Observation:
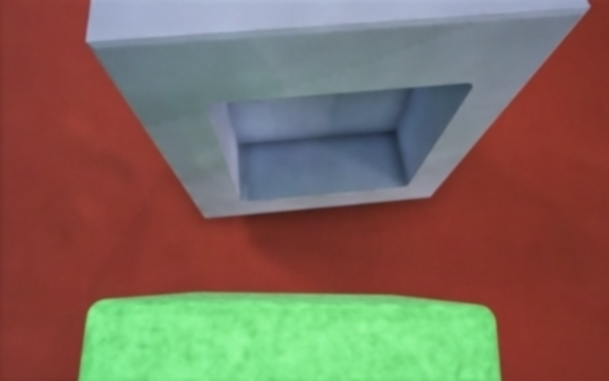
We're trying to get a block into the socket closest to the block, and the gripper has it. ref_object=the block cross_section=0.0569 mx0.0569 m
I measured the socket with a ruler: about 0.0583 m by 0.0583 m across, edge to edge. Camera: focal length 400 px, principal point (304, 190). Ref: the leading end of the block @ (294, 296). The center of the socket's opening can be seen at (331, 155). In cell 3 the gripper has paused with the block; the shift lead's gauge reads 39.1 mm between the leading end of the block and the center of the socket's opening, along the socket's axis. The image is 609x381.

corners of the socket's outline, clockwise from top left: (204, 103), (476, 82), (407, 186), (240, 202)
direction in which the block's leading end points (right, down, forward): [0.01, -0.97, 0.23]
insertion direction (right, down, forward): [-0.11, -0.92, 0.37]
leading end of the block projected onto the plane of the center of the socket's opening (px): (278, 132)
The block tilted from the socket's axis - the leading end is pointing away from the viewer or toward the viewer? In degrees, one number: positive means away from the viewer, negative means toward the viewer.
-8.5
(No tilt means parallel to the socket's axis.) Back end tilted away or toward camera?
away
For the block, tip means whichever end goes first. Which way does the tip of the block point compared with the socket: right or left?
Right
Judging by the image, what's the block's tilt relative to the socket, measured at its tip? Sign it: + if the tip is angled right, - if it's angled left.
7.4°
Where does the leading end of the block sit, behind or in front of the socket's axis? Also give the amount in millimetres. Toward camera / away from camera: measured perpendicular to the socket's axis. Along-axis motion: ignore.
in front, 16.3 mm
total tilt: 11.2 deg
